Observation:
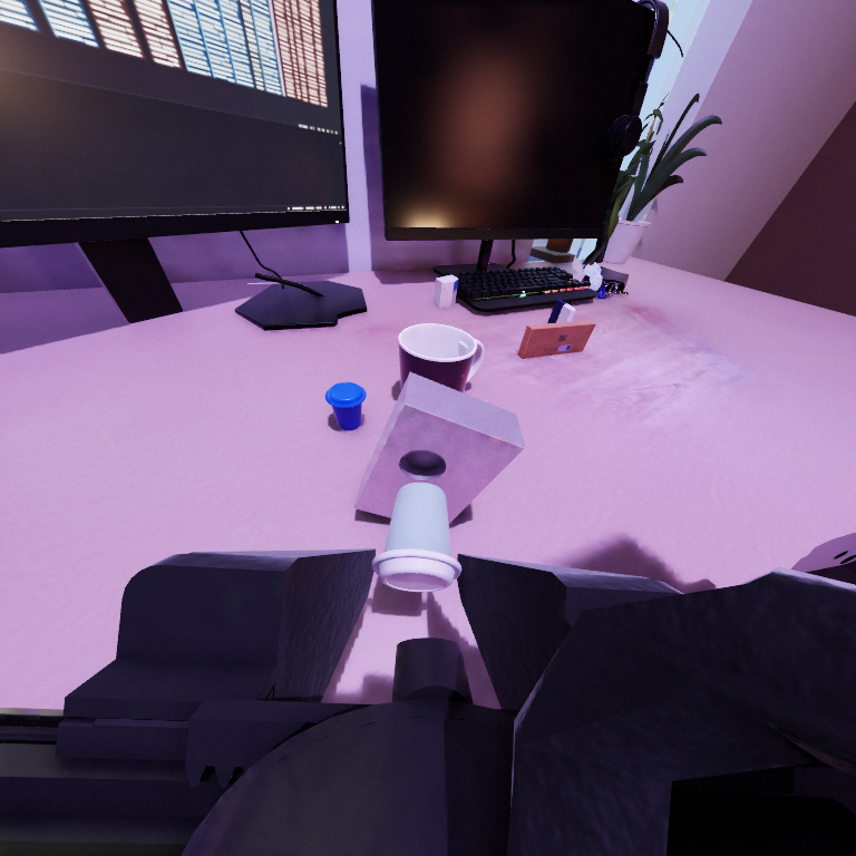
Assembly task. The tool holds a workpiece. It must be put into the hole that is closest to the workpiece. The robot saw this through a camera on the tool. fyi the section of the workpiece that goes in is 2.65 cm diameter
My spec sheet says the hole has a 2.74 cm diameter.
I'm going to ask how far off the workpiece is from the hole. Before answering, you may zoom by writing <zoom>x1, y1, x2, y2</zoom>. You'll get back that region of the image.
<zoom>310, 390, 520, 600</zoom>
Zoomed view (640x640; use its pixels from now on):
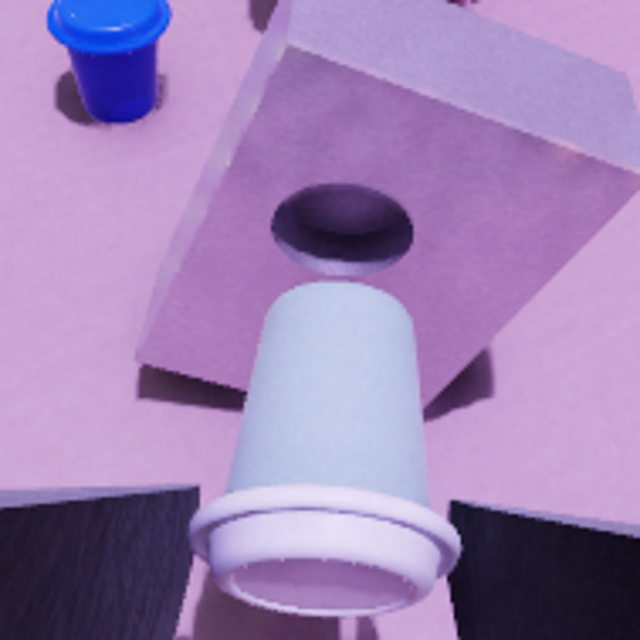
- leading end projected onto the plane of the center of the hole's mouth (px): [348, 217]
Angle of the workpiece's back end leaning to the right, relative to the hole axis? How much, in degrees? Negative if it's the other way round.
+1
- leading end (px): [339, 317]
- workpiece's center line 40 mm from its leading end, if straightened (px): [319, 568]
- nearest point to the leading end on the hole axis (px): [333, 331]
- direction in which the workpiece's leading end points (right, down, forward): [0.05, -0.72, 0.69]
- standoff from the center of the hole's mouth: 22.2 mm
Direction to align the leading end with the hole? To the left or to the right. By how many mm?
left, 0.9 mm
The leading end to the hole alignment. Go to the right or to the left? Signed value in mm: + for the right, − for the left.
-0.9
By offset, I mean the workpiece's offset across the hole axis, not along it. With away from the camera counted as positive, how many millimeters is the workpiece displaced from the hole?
-4.5 mm
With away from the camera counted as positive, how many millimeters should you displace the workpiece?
4.5 mm
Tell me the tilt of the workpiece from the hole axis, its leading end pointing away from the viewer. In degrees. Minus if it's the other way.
-4
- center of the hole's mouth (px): [342, 232]
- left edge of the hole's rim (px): [271, 226]
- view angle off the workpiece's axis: 60°
